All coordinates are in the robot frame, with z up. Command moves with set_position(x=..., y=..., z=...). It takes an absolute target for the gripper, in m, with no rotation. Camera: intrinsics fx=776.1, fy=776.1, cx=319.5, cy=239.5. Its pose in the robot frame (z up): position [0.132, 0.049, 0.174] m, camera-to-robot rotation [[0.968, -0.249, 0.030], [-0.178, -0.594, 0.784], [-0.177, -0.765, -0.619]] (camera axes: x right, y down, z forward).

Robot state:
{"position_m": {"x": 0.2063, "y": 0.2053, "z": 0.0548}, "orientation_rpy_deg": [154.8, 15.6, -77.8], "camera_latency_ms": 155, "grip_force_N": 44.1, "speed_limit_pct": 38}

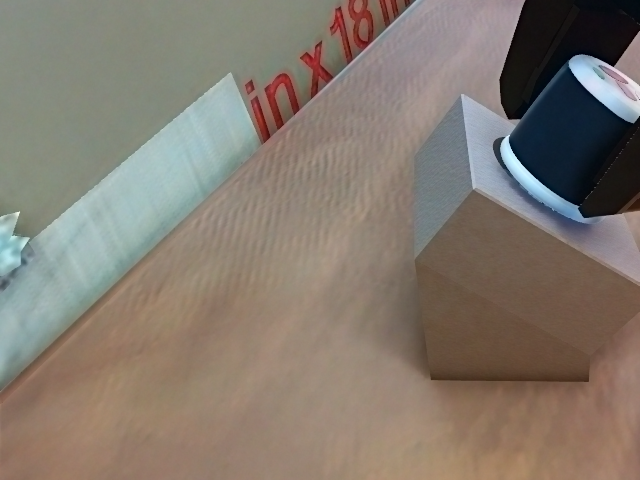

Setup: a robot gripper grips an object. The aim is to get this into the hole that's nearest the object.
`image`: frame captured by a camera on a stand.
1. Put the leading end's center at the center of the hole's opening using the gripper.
set_position(x=0.2085, y=0.2130, z=0.0505)
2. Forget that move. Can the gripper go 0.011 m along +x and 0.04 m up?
set_position(x=0.2173, y=0.2053, z=0.0948)
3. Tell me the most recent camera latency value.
155 ms
